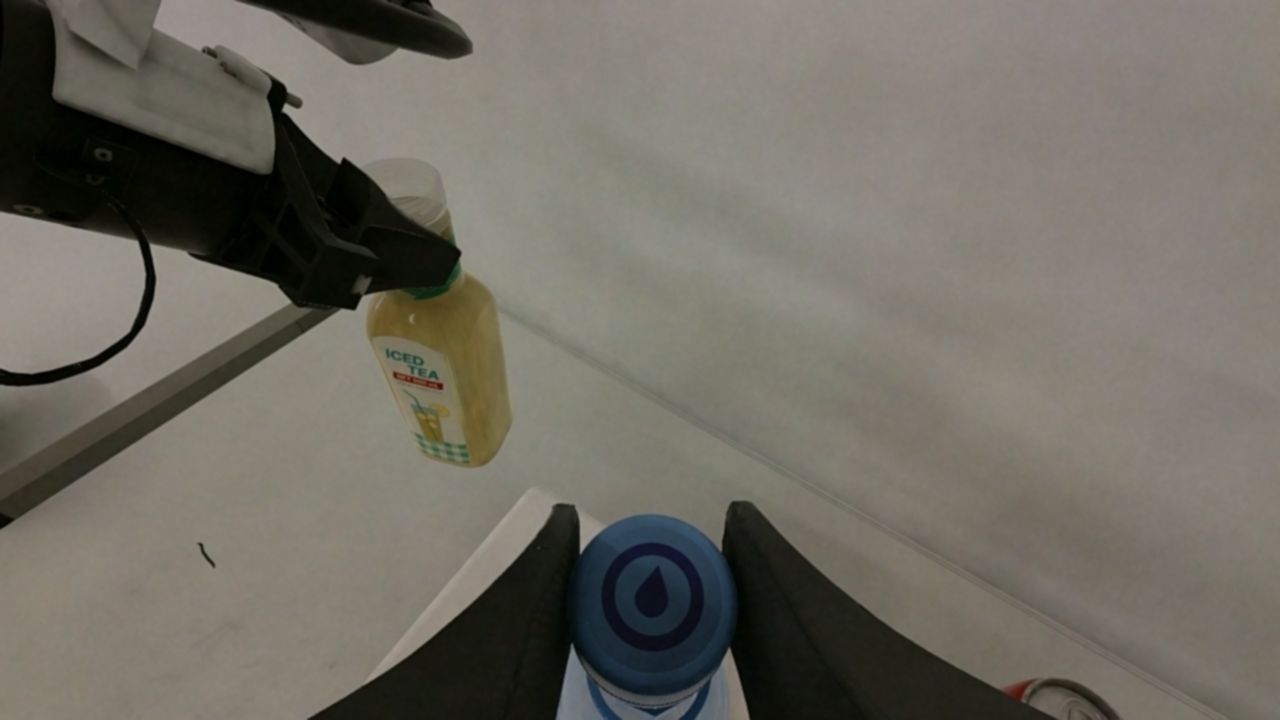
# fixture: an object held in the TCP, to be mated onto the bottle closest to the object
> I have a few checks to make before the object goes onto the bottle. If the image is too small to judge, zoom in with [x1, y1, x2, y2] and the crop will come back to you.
[470, 400, 790, 720]
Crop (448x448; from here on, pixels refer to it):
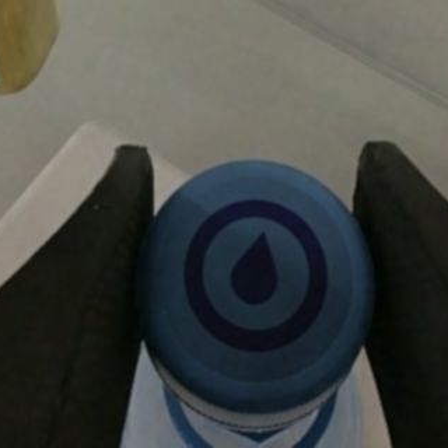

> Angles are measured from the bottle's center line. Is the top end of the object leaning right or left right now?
Left

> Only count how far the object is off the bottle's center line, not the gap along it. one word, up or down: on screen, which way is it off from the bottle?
up

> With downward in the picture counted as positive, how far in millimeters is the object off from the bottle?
-0.9 mm

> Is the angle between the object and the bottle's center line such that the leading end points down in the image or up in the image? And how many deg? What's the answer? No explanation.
Up, 1°
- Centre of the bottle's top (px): (254, 355)
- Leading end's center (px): (251, 298)
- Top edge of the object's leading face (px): (250, 188)
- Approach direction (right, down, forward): [-0.05, 0.64, 0.76]
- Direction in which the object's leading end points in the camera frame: [-0.02, 0.63, 0.77]
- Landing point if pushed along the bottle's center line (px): (239, 350)
